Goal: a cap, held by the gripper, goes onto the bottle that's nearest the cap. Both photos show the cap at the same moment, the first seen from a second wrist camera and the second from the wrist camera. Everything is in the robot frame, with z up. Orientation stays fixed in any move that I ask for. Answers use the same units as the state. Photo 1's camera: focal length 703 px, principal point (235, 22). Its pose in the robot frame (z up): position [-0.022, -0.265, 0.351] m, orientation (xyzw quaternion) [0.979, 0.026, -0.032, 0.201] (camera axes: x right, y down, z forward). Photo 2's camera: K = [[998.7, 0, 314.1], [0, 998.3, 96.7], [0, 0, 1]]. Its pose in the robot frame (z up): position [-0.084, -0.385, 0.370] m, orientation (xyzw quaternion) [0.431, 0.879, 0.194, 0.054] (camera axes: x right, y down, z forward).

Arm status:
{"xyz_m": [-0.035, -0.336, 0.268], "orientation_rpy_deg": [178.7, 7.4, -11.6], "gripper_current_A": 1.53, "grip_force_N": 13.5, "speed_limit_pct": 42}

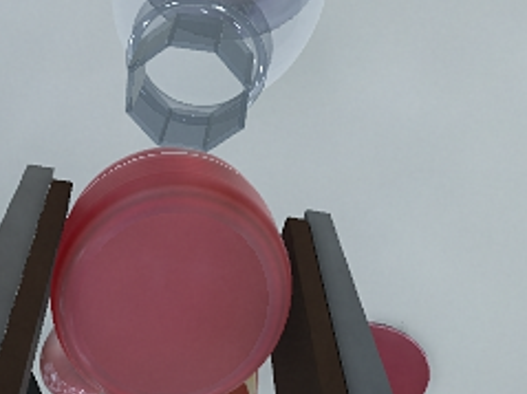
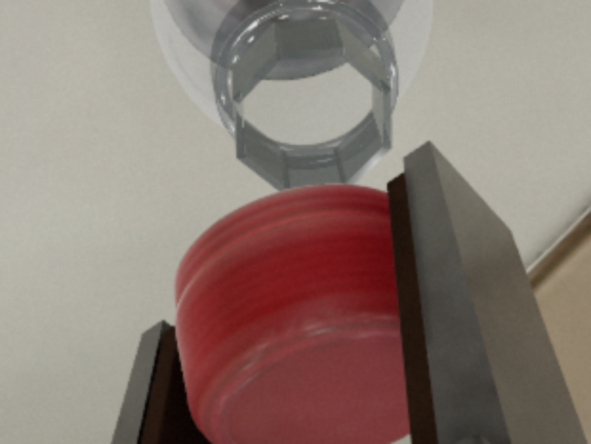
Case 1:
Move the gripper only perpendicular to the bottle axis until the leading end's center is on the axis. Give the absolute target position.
[-0.038, -0.333, 0.268]
